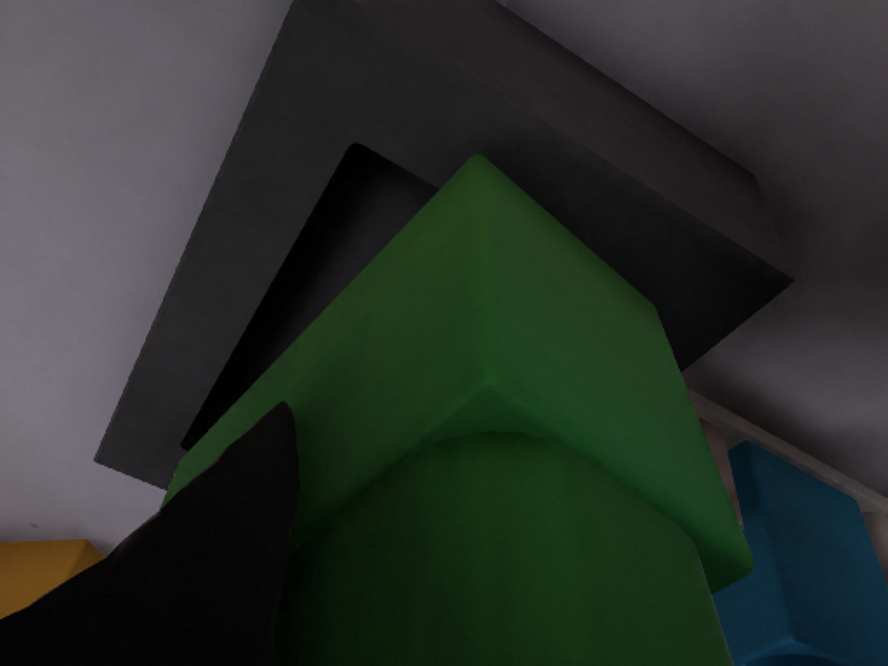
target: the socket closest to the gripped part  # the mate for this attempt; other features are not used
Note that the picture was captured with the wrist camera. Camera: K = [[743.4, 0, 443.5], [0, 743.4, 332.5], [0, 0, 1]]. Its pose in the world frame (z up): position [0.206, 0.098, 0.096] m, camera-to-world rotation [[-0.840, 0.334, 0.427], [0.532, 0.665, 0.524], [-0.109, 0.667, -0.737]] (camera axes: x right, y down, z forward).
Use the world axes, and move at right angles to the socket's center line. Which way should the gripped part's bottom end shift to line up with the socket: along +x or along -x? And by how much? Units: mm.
+x, 8 mm
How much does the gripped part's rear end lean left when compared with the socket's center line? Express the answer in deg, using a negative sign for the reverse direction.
-3.8
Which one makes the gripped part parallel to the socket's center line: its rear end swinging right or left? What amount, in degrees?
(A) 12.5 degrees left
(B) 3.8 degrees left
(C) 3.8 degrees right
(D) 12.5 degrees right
B
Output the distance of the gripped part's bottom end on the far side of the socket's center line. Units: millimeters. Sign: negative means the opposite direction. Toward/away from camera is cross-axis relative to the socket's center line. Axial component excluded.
-6
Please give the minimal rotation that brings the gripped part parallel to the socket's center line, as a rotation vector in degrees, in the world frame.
[-3, 8, 0]
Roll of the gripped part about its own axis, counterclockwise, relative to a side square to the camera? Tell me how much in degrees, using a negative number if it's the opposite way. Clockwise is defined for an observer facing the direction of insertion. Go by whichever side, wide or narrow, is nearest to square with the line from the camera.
-35.1
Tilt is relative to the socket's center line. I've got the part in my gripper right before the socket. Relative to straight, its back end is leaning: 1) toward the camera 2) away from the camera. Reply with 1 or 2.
1
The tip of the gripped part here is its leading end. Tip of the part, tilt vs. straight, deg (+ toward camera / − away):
-7.7°
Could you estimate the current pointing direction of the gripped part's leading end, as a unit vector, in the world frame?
[0.14, 0.05, -0.99]
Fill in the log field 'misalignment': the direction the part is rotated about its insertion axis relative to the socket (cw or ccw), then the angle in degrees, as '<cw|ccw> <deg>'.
cw 10.5
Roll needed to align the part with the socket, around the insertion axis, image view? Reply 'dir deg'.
ccw 10.5
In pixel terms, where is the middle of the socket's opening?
(357, 377)
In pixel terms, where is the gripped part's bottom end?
(397, 391)
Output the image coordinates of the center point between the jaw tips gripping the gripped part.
(376, 516)
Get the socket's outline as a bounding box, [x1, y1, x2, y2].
[178, 139, 600, 523]
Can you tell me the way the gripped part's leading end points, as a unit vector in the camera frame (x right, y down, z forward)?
[0.01, -0.58, 0.81]
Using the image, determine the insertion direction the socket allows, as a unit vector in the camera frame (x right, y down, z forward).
[0.11, -0.67, 0.74]
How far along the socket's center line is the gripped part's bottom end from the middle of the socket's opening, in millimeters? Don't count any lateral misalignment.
6 mm
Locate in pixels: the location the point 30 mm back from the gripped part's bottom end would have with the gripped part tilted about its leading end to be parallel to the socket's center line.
(351, 608)
